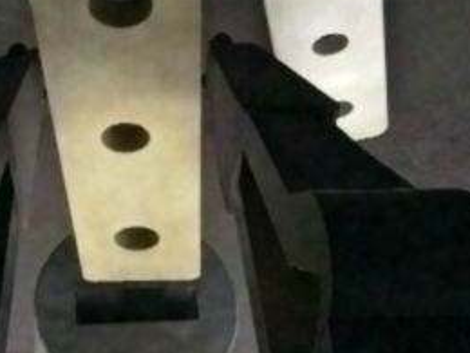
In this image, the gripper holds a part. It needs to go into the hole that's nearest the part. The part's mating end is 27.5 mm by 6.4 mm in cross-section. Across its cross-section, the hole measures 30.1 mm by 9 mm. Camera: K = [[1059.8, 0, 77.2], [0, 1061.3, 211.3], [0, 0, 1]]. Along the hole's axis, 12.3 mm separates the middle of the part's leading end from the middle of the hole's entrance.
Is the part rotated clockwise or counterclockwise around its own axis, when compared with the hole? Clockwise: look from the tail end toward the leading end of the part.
clockwise
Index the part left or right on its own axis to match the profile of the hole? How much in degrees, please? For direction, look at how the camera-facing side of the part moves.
right, 4.3°
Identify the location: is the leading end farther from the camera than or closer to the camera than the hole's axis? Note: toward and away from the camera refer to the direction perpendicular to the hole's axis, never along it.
farther
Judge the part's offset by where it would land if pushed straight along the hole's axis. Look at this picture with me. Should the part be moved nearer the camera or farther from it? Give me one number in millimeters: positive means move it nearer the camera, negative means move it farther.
+4 mm
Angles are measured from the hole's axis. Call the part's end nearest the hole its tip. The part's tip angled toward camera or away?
toward
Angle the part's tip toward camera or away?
away
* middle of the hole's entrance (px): (136, 305)
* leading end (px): (142, 269)
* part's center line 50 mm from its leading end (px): (132, 143)
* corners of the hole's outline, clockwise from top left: (74, 290), (195, 285), (199, 319), (76, 324)
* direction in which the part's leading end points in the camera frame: [0.09, 0.55, 0.83]
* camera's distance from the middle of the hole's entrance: 26.2 cm
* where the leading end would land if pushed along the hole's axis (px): (137, 290)
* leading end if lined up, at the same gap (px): (141, 284)
